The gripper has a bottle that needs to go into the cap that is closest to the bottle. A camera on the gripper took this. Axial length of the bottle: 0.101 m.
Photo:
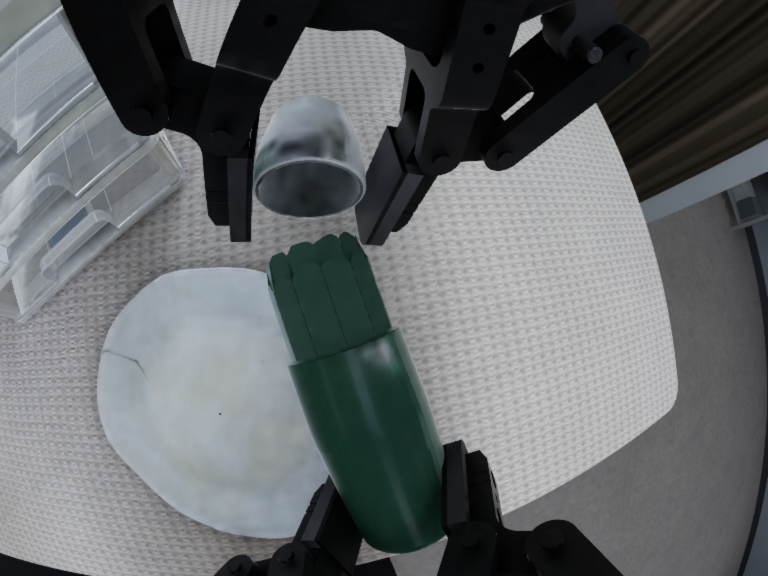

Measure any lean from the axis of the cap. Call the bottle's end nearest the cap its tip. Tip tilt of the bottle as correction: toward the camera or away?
As correction, the tip should be tilted 10° away from the camera.
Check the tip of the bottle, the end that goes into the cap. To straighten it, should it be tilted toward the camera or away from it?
Away from it
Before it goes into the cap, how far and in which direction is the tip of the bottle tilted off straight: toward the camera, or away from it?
10° toward the camera
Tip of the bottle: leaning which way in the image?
Left
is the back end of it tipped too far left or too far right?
right
